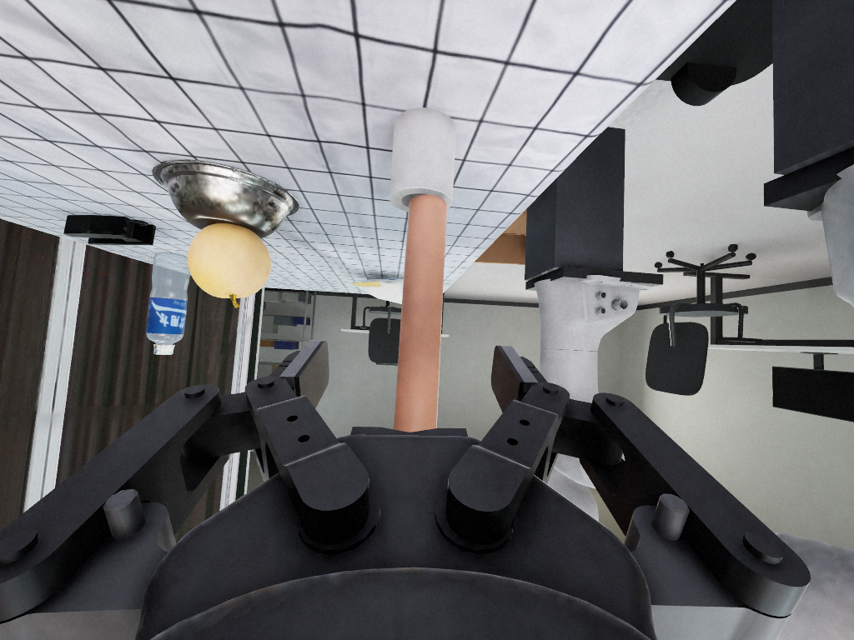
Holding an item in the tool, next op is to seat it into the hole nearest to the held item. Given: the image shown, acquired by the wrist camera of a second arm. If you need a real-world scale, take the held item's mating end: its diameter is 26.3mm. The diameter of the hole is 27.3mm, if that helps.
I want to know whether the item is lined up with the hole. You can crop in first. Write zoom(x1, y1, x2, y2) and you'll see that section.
zoom(310, 150, 500, 340)
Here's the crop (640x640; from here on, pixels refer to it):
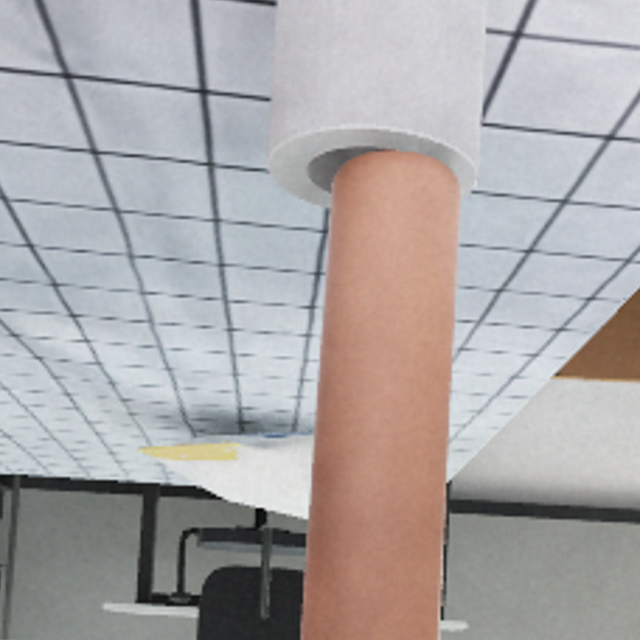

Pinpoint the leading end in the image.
(397, 181)

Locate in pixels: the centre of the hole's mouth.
(372, 176)

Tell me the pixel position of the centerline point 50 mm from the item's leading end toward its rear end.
(384, 419)

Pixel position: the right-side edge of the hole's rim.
(439, 180)

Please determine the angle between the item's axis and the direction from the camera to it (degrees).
61°

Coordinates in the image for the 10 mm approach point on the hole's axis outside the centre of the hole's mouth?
(370, 223)

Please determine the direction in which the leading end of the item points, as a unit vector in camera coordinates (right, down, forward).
[0.05, -0.98, 0.17]

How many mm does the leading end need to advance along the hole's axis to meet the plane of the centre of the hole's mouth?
2.8 mm

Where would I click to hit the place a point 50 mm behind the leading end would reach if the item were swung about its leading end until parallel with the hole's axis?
(383, 426)

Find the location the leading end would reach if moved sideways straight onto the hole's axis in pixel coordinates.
(372, 189)

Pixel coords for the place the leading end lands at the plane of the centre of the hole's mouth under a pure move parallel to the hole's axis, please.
(397, 167)

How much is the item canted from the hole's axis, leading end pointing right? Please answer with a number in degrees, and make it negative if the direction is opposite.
0

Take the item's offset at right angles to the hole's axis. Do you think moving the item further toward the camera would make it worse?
Yes

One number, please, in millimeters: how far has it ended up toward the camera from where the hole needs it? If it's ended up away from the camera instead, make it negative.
+5.0 mm

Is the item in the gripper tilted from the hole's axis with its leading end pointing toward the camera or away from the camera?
away

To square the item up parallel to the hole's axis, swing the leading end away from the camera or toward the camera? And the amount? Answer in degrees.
toward, 6°
